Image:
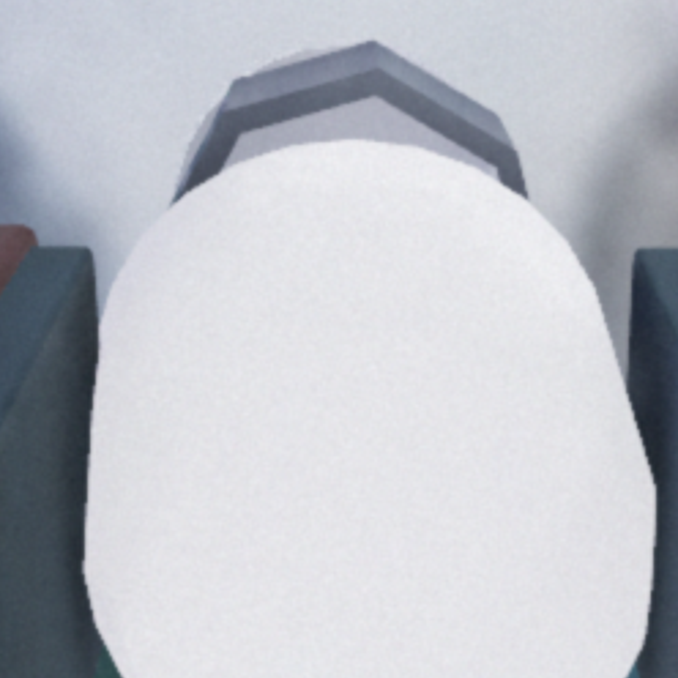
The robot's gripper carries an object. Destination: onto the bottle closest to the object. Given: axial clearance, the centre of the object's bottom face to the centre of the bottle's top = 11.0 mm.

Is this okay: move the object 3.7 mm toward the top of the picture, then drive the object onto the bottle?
No. Swing the object's tail end 13° toward the top of the picture, pivoting on its leading end. Then make that move, and slide it straight on.
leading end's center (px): [355, 391]
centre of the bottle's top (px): [351, 280]
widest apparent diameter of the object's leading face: 517 px
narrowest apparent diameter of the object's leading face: 463 px
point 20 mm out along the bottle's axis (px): [355, 365]
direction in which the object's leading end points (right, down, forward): [-0.04, -0.62, 0.79]
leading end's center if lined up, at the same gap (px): [353, 324]
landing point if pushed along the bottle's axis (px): [353, 343]
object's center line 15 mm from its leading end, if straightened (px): [359, 472]
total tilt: 13°
